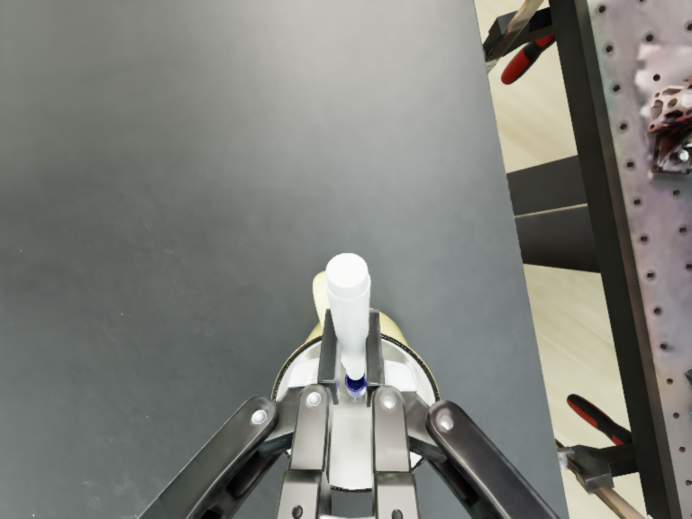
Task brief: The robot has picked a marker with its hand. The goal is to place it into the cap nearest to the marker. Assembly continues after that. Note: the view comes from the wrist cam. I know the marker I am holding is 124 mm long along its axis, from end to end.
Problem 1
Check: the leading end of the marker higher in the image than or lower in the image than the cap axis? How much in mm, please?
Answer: Higher, 2 mm
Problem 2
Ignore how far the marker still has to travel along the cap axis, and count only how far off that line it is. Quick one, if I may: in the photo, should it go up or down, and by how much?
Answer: Down, 2 mm
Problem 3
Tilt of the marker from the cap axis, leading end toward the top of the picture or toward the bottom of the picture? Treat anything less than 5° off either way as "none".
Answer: none
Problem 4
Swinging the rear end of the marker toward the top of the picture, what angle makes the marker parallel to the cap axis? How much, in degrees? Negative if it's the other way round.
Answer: 0.8
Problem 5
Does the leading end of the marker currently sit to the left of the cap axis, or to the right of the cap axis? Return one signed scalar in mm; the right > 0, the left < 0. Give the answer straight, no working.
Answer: 0
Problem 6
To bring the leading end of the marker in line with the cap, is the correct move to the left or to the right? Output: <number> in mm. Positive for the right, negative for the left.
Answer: 0
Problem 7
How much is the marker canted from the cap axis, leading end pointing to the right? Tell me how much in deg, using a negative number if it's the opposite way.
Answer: -0.3
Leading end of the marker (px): (355, 370)
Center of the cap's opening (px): (355, 380)
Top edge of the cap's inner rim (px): (355, 370)
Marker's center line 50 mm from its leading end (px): (353, 346)
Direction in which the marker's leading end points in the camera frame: [0.05, 0.58, 0.81]
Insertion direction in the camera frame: [0.05, 0.59, 0.81]
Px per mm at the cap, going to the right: 1.4
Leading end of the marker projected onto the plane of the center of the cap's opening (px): (356, 377)
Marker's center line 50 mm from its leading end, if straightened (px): (352, 345)
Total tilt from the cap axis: 0.8°
